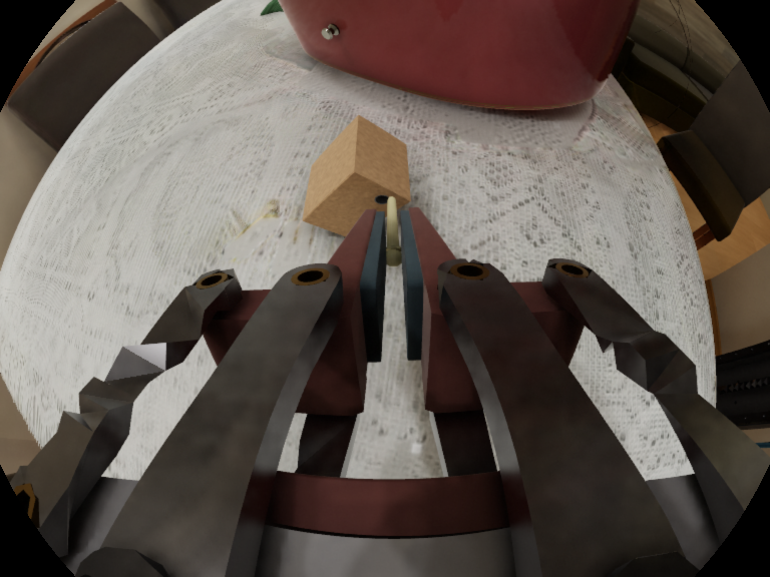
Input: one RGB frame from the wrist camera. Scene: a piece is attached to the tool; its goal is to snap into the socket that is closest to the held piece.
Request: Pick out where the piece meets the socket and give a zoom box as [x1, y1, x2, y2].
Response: [350, 160, 460, 270]
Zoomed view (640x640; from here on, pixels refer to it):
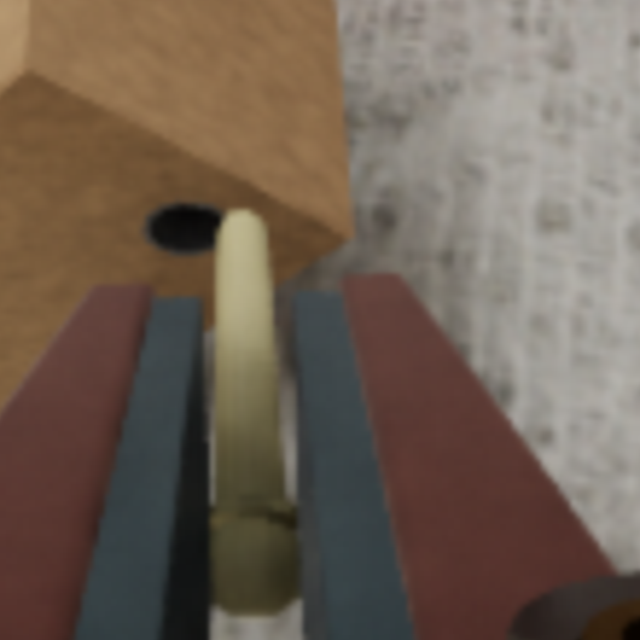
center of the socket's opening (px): [187, 229]
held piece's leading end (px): [241, 218]
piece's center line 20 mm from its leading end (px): [249, 473]
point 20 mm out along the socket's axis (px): [189, 454]
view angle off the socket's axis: 53 deg
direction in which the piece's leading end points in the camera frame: [-0.02, -0.97, 0.23]
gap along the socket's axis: 0.38 cm
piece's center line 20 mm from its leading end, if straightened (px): [248, 457]
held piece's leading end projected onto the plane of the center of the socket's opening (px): [240, 178]

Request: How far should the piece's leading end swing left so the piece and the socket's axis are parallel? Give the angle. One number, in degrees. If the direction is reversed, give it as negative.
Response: 0

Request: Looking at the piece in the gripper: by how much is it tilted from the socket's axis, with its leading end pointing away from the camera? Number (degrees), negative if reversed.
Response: -7

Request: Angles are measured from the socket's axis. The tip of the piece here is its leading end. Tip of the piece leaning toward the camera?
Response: Yes

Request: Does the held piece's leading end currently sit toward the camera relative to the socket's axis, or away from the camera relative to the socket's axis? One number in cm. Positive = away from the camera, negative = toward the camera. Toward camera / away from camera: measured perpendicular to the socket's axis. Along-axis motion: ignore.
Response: -0.61

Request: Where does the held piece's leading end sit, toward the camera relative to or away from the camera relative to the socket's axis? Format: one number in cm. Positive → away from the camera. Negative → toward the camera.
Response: -0.61
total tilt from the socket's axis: 7 deg
